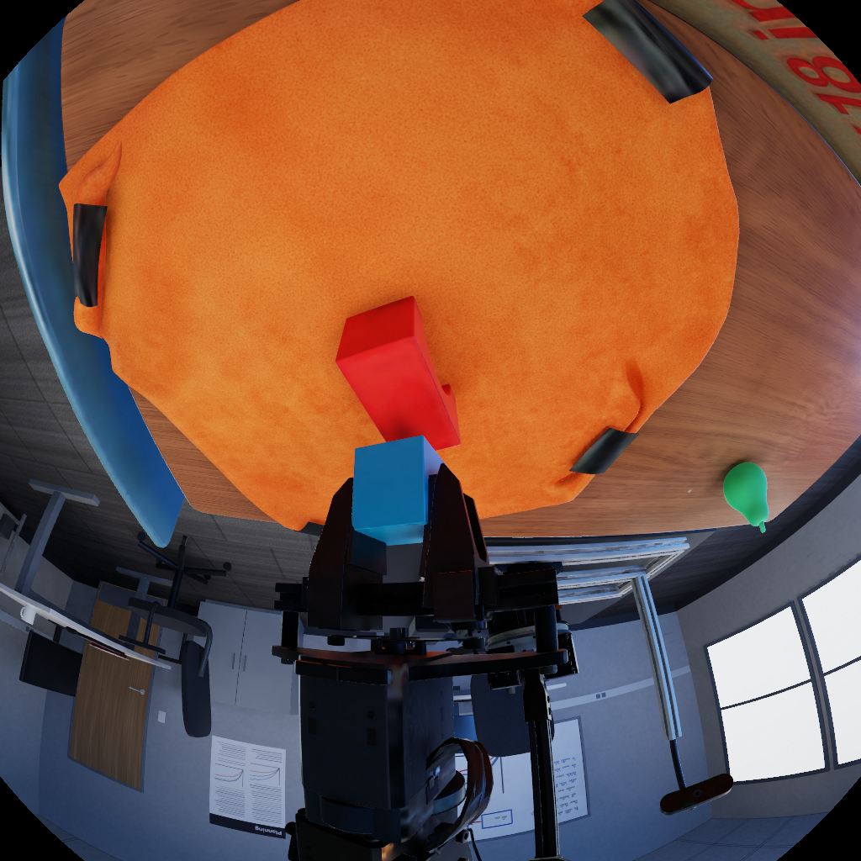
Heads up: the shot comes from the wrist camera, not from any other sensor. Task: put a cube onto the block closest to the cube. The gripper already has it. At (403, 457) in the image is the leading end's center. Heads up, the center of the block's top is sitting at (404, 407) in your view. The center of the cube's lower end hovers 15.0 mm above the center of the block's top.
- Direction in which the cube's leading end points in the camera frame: [-0.03, -0.89, 0.46]
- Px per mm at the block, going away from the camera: 1.9
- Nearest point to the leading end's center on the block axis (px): (403, 437)
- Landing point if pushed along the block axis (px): (403, 428)
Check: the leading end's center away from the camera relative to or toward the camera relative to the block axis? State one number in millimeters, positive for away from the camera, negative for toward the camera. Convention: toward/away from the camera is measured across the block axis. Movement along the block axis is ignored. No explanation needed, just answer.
11.1
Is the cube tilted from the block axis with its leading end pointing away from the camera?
No
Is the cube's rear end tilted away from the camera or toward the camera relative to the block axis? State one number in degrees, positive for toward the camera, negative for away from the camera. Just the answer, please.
-15
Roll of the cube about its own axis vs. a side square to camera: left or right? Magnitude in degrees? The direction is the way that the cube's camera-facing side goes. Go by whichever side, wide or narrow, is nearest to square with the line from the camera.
22 degrees left
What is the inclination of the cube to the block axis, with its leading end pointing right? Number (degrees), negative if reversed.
-1
